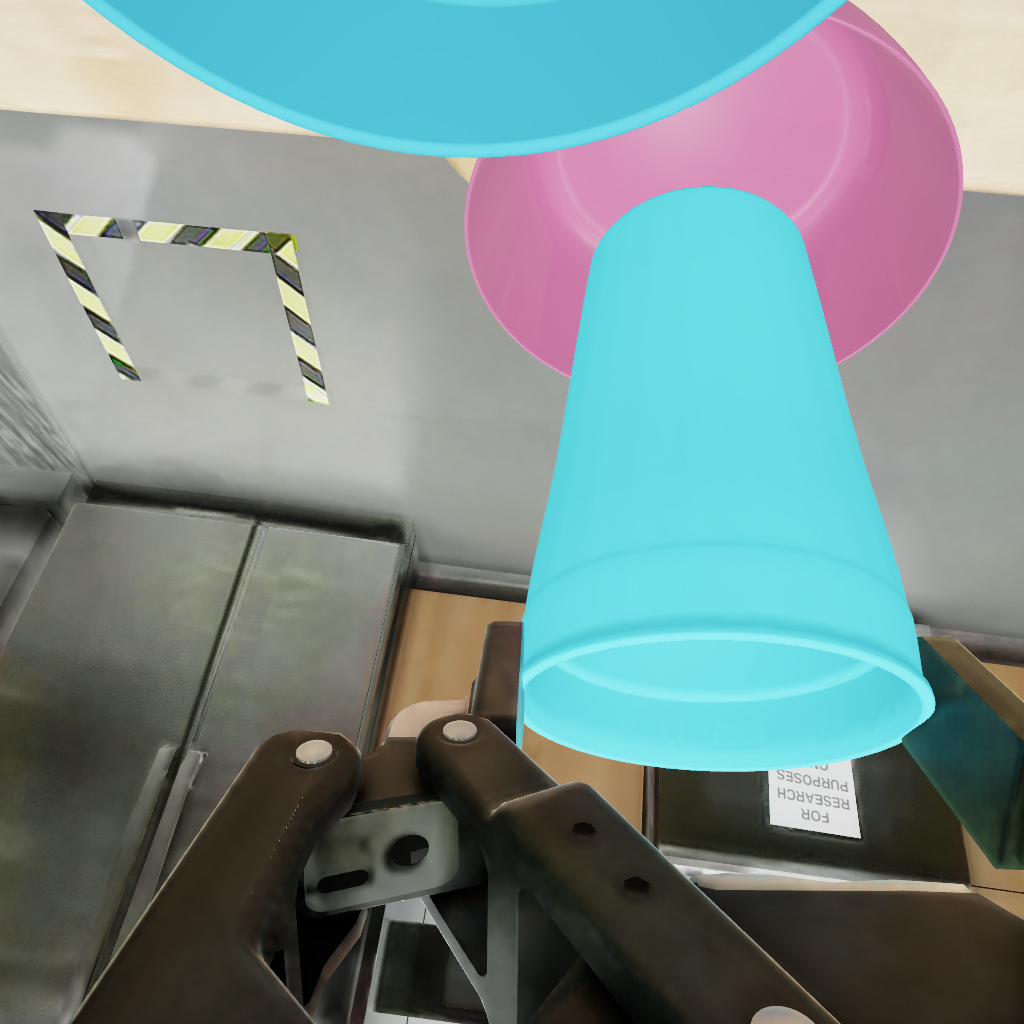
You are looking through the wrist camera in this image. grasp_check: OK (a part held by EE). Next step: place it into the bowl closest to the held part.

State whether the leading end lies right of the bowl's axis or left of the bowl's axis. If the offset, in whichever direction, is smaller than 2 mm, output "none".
none
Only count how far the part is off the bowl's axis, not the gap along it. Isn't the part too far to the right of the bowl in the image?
No
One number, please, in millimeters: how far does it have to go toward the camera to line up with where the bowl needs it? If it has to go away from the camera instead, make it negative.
+5.2 mm
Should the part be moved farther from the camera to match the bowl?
No
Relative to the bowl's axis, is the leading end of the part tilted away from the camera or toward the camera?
Toward
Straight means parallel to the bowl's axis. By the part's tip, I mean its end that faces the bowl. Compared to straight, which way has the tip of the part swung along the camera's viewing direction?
Toward the camera
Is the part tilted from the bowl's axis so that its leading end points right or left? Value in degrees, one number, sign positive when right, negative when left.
0
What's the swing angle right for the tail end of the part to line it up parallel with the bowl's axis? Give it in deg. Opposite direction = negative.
0
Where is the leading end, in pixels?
(695, 269)
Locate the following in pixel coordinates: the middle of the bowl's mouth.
(698, 247)
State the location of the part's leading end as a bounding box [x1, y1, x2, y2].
[593, 182, 803, 340]
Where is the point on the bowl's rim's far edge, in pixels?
(702, 402)
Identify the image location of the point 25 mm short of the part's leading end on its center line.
(697, 342)
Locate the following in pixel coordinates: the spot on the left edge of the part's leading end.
(593, 278)
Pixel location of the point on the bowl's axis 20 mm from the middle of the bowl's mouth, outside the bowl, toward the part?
(700, 302)
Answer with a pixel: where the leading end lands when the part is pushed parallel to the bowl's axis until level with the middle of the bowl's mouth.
(695, 264)
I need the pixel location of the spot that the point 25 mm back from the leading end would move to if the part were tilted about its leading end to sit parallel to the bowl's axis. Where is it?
(696, 339)
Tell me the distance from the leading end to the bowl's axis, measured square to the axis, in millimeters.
5.3 mm
